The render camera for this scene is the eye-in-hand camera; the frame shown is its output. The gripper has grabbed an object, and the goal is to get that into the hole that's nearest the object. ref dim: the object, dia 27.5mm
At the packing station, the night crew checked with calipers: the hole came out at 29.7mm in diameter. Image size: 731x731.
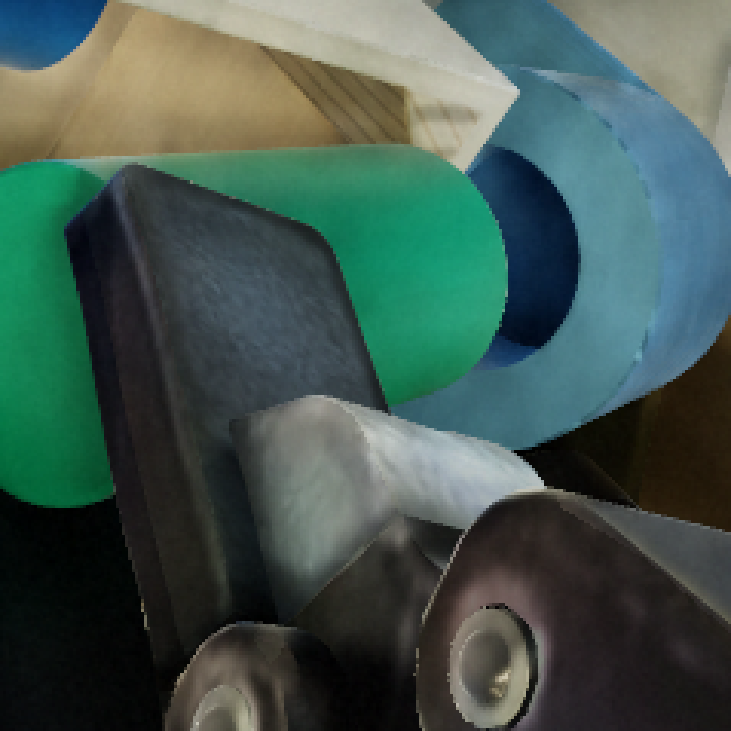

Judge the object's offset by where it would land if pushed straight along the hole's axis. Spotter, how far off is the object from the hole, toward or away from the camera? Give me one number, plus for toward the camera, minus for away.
+5.8 mm
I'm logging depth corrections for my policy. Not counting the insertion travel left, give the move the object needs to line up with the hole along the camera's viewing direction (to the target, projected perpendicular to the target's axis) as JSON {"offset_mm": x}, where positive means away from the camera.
{"offset_mm": 5.8}
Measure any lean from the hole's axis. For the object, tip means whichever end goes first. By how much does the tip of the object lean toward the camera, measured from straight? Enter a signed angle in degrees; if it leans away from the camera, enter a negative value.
6°
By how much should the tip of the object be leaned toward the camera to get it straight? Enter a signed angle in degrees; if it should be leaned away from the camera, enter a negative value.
-6°
